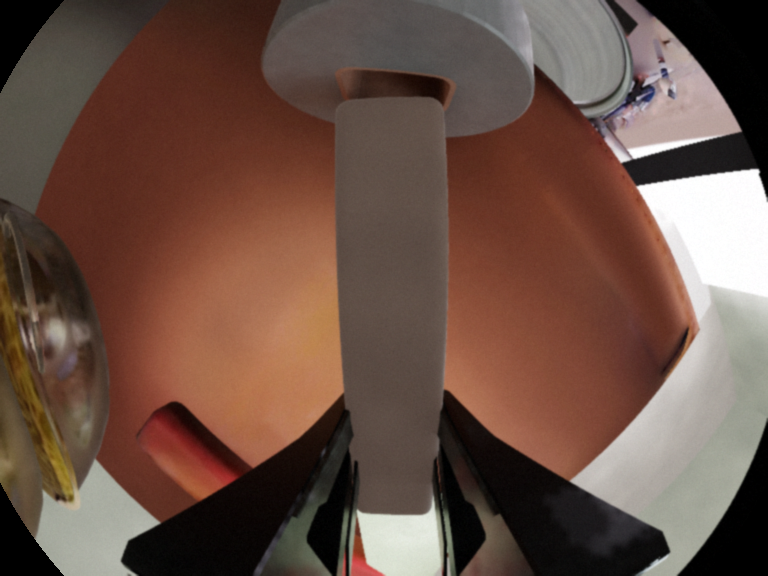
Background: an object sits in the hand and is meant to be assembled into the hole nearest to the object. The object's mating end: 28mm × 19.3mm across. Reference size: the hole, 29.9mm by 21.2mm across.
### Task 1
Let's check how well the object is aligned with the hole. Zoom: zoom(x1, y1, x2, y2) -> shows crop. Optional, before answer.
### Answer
zoom(180, 0, 630, 450)
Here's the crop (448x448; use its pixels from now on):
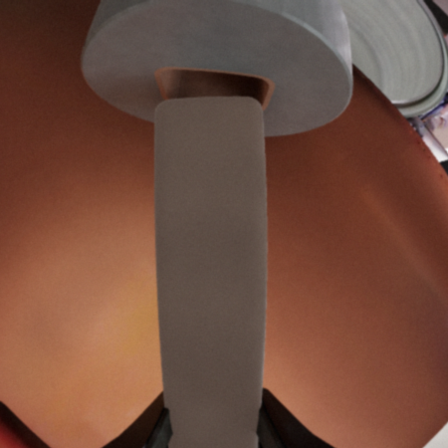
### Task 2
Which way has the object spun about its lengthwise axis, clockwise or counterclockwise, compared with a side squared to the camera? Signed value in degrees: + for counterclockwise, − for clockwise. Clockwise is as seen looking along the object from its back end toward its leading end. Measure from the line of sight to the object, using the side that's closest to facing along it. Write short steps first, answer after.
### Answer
Across its leading end, its midline runs from (162, 109) to (255, 106)
Square to the camera, that would run from (162, 109) to (255, 107)
So it's rolled about 2° counterclockwise
So: +2
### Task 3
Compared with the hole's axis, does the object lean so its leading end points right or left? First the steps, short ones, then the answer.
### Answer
Leading end at (208, 106)
50 mm back along its center line: (212, 284)
If it were straight, that would be at (185, 283)
The difference has a component of 26.9 px right
At about 3.72 px/mm, that's 26.9 / 3.72 = 7.2 mm
Its back end leans asin(7.2 / 50) = 8° that way, so its leading end points left
So: Left
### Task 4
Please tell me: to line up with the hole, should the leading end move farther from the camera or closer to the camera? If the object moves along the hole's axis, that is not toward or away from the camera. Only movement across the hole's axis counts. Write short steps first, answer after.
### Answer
Leading end at (208, 106), hole at (214, 90)
Gap along the axis ≈ 6.8 mm
Pushed straight in, it lands at (211, 87)
Its miss has a component of 3.1 px closer to the camera
Scale that way ≈ 1.61 px/mm
Offset = 3.1 / 1.61 = 1.9 mm
So: Farther
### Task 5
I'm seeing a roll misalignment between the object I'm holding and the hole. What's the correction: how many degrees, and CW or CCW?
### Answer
2° CW
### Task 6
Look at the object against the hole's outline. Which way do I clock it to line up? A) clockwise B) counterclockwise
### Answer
A
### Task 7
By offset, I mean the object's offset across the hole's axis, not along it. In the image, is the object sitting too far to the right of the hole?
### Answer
No
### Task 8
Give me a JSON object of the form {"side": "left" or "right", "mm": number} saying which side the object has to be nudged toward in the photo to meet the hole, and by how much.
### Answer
{"side": "right", "mm": 0.8}
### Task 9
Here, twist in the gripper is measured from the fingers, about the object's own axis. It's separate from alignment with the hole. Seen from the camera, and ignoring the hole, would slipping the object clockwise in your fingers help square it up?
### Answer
Yes
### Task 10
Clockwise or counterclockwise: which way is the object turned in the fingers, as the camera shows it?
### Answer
counterclockwise
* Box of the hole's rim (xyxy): [157, 68, 271, 112]
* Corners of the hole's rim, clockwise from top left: (157, 68), (271, 80), (259, 112), (168, 102)
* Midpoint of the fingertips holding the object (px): (212, 405)
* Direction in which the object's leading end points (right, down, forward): [-0.02, -0.99, -0.16]
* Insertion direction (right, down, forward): [0.12, -0.98, -0.15]
